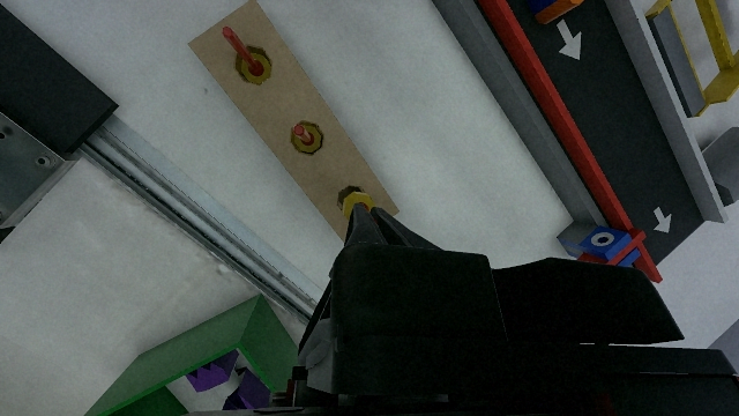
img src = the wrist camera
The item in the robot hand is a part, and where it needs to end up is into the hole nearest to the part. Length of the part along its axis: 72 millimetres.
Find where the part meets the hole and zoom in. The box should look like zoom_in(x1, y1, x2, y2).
zoom_in(270, 130, 390, 250)
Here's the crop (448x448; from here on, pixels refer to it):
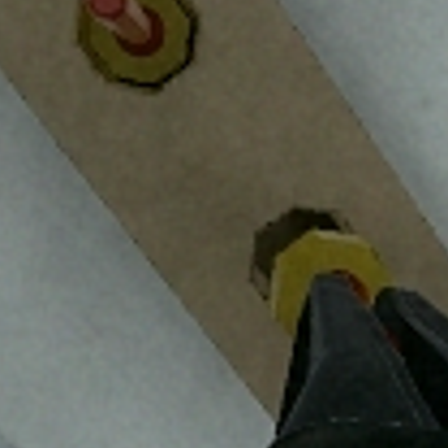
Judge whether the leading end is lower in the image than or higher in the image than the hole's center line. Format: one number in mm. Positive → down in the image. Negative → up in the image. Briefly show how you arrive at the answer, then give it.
Leading end at [313, 270], hole at [308, 264]
Gap along the axis ≈ 17.6 mm
Pushed straight in, it lands at [304, 256]
Its miss has a component of 7.7 px up in the image
Scale that way ≈ 4.38 px/mm
Offset = 7.7 / 4.38 = 1.8 mm
Answer: -1.8
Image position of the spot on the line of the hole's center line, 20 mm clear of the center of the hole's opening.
[319, 281]
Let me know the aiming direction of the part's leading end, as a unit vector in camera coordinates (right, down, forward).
[-0.20, -0.20, 0.96]
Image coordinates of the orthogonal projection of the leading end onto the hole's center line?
[317, 279]
